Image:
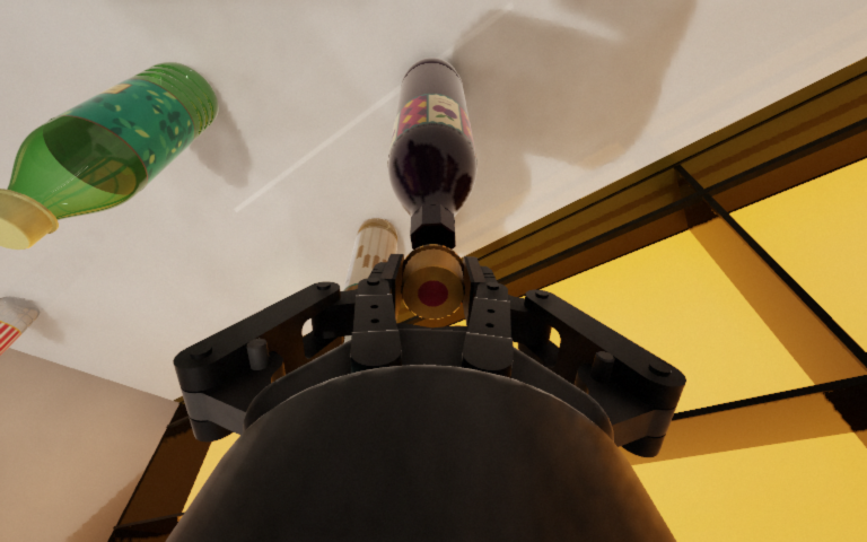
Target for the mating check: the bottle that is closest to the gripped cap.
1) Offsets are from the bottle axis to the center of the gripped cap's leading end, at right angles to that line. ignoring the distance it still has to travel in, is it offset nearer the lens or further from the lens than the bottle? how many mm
further from the lens, 3.9 mm
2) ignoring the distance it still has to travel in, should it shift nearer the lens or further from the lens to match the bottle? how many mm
nearer the lens, 3.9 mm
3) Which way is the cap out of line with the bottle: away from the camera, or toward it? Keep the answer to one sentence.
It is out of line away from the camera.
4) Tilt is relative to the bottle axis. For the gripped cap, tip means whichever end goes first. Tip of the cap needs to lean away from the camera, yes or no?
No
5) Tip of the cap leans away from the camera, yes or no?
Yes
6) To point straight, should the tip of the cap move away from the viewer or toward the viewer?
toward
